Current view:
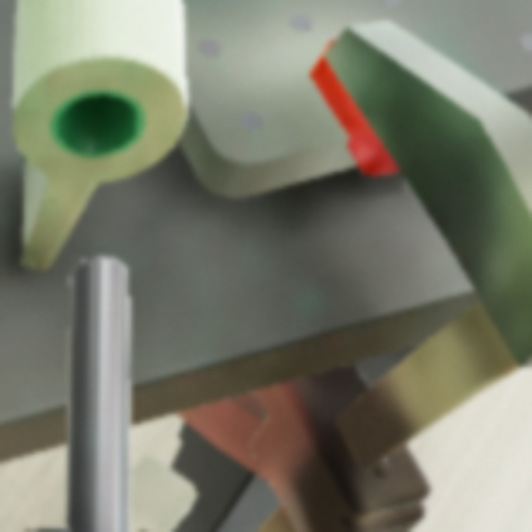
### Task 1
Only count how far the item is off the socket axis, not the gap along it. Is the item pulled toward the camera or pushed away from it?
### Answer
pushed
